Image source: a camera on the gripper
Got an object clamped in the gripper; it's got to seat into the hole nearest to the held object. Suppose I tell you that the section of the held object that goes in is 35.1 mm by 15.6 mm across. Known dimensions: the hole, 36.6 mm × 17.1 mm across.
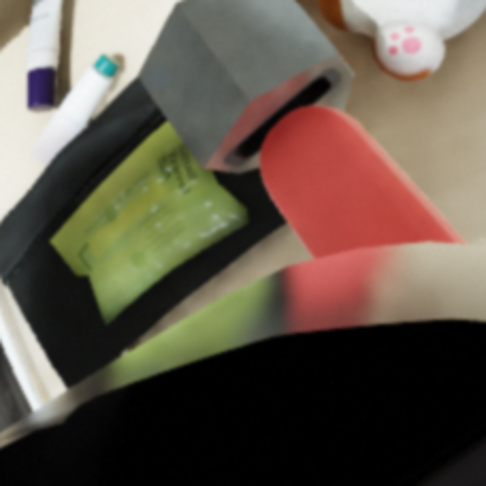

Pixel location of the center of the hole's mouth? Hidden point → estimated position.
(282, 118)
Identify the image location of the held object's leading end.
(284, 122)
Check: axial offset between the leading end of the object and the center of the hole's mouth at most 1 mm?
Yes
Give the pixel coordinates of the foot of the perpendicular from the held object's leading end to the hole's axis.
(283, 119)
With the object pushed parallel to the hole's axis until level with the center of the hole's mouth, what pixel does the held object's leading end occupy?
(283, 121)
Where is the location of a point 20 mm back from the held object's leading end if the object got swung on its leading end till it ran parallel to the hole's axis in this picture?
(321, 170)
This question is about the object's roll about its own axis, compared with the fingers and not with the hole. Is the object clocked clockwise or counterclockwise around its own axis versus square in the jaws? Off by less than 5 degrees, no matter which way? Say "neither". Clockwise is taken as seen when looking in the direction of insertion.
Counterclockwise
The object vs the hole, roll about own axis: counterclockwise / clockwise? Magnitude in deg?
15 degrees counterclockwise
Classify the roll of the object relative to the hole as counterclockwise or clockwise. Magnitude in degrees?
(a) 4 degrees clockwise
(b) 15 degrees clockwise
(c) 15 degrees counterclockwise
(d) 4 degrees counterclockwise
c
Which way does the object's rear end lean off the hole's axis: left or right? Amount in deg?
0 degrees
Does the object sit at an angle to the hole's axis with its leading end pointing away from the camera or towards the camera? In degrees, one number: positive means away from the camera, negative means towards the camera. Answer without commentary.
-1
